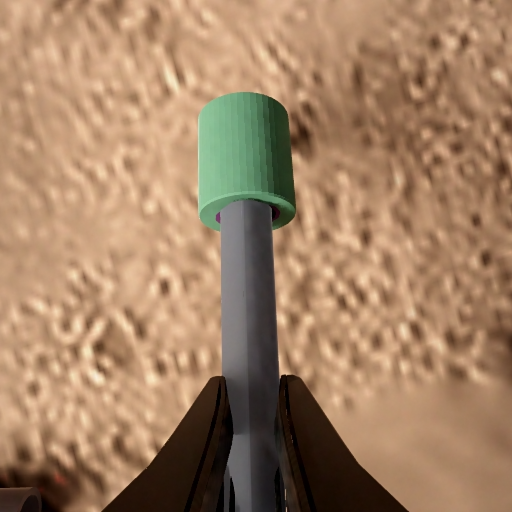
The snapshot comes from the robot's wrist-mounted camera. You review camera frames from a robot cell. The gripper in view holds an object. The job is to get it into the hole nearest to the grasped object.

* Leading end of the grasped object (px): (245, 211)
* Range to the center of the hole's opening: 11.4 cm
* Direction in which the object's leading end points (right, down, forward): [-0.03, -0.95, 0.32]
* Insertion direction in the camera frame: [-0.05, -0.94, 0.33]
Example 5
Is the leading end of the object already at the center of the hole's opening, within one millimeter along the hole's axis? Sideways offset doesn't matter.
Yes
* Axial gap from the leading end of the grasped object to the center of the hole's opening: 1 mm
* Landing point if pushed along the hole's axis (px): (245, 209)
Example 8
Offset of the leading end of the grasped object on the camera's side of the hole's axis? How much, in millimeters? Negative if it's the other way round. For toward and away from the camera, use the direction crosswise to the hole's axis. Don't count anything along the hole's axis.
4
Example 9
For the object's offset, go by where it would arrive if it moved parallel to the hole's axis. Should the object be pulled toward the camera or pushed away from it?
pushed
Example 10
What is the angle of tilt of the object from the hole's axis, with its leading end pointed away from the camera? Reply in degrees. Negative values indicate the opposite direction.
-0.7
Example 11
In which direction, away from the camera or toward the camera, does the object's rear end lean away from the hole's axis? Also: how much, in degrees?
Away, 0.7°
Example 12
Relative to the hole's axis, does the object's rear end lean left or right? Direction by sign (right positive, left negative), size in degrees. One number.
-0.8
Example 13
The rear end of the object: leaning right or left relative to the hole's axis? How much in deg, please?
Left, 0.8°
